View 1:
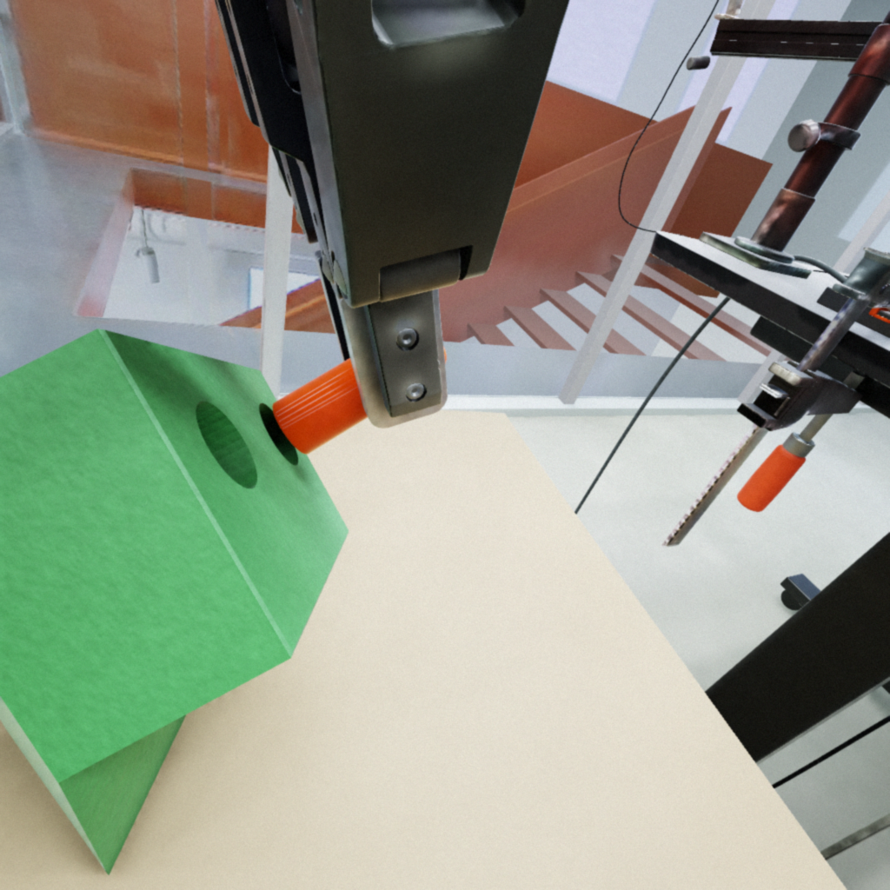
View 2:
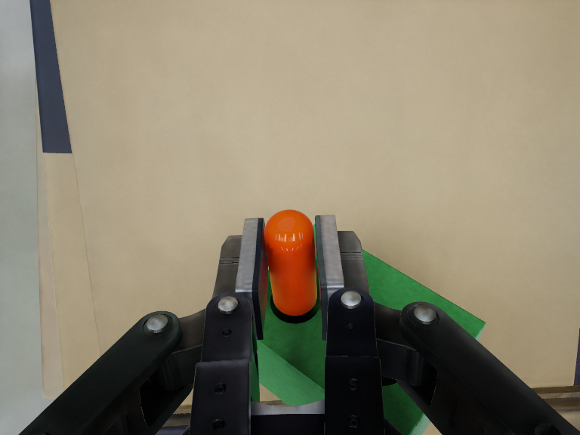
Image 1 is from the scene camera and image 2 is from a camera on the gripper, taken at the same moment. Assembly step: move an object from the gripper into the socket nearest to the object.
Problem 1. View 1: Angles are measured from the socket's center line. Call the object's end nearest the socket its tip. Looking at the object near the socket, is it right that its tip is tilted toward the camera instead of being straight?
No
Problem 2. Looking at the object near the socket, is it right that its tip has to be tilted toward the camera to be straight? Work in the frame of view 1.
Yes
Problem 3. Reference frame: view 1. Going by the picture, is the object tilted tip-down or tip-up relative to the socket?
tip-down
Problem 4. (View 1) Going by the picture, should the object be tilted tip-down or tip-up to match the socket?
tip-up
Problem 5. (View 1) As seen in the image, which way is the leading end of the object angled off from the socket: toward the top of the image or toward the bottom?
bottom
